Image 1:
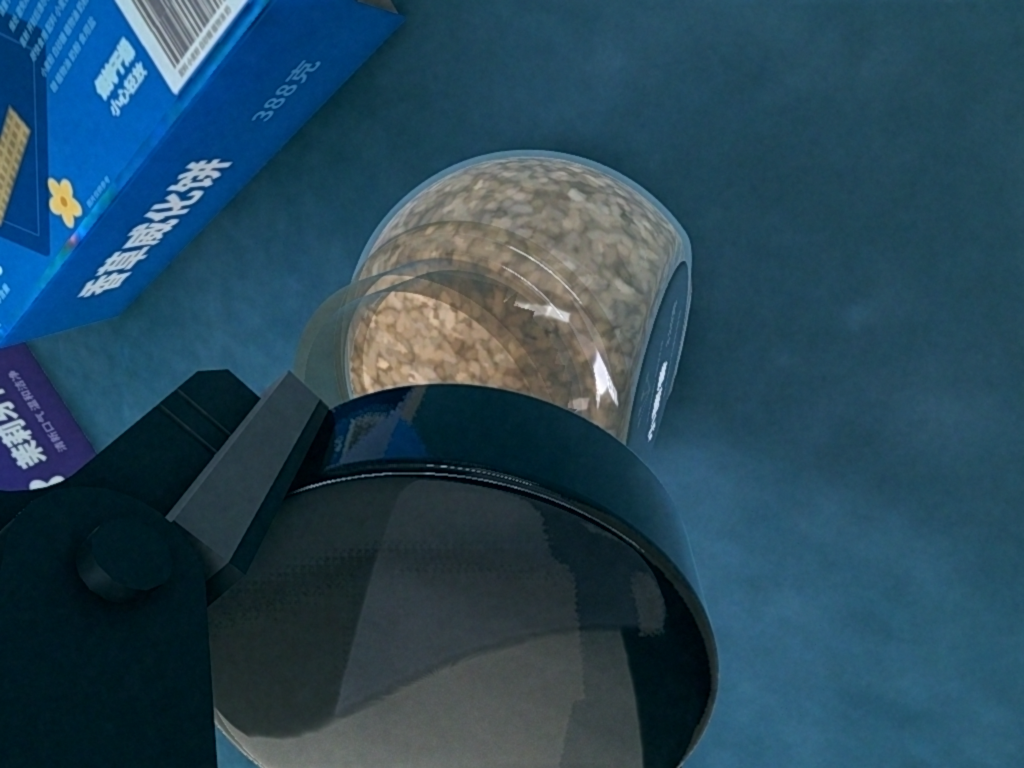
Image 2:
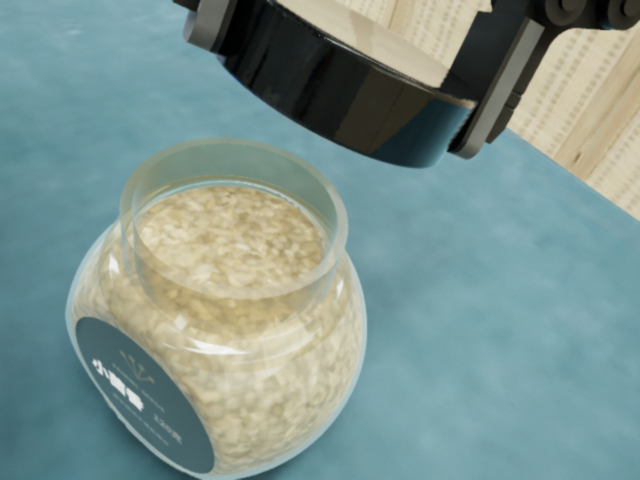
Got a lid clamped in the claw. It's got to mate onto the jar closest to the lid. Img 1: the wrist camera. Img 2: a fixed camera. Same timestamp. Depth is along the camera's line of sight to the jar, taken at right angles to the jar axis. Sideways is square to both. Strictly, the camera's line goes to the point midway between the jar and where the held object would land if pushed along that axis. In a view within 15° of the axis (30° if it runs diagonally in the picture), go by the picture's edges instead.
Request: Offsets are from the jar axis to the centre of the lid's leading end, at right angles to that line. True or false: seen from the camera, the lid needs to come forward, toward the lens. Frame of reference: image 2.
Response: True
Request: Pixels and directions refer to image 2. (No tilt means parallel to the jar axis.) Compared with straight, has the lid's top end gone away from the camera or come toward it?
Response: Away
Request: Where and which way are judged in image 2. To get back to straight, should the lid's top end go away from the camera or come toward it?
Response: Toward
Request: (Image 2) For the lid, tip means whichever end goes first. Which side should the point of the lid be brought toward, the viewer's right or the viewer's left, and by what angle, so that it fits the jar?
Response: The viewer's right, 13.7°
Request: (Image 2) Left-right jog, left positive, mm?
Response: 17.8 mm
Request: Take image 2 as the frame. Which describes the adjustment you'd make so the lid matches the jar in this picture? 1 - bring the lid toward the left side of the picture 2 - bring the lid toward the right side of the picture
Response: 1
